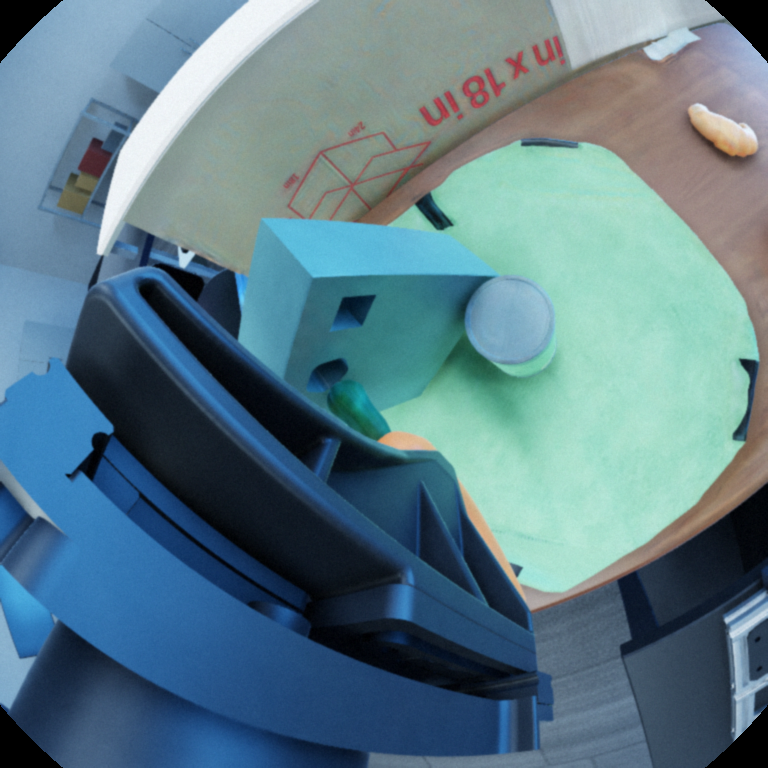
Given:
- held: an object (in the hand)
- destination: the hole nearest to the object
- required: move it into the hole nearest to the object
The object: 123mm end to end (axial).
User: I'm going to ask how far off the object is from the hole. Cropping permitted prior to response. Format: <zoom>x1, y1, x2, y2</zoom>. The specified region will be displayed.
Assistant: <zoom>280, 350, 410, 480</zoom>
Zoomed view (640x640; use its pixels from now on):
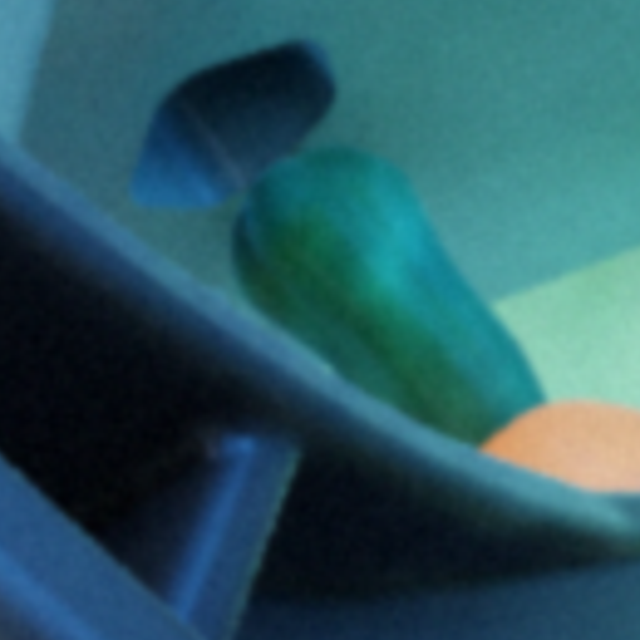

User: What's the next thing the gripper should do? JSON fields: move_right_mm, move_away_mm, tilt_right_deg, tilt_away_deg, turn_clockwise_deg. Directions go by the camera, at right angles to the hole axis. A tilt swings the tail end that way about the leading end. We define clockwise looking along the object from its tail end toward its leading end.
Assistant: {"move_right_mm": -0.4, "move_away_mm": -6.7, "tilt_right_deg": -3, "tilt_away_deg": -6, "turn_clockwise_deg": 0}
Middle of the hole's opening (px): [233, 127]
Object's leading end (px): [278, 181]
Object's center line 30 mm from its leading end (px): [494, 445]
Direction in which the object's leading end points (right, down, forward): [-0.63, -0.72, 0.29]
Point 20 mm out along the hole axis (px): [362, 304]
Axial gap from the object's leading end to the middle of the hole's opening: 3 mm
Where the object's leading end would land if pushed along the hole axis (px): [259, 155]
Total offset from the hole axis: 7 mm
